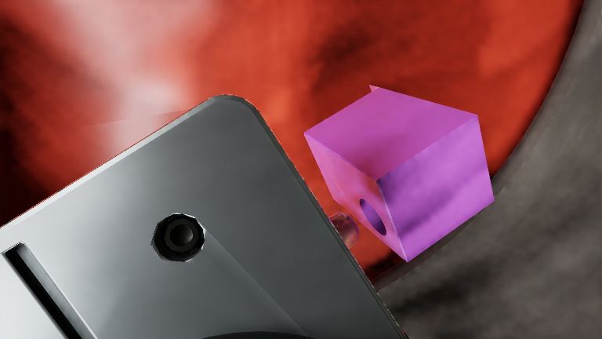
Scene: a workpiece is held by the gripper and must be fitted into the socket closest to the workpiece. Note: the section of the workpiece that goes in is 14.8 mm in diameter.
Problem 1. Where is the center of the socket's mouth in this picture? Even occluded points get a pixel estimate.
(372, 217)

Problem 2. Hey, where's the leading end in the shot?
(354, 222)

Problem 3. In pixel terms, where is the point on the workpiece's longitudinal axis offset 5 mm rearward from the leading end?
(343, 229)

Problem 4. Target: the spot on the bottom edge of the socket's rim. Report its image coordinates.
(385, 235)

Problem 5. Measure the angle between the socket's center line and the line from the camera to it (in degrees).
75

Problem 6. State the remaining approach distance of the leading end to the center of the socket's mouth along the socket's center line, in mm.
7.7 mm

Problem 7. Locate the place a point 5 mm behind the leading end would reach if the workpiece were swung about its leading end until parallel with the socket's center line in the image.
(343, 229)

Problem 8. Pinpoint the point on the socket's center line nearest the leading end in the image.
(356, 227)

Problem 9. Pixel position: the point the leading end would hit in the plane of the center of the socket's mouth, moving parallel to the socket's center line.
(370, 211)

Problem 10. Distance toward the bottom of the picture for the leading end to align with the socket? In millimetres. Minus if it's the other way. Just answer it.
+2.2

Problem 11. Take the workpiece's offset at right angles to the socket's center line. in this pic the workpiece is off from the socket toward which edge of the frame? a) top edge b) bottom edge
a

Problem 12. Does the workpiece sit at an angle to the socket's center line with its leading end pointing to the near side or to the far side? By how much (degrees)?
1 degree to the near side

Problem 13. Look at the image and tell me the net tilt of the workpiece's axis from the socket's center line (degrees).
1
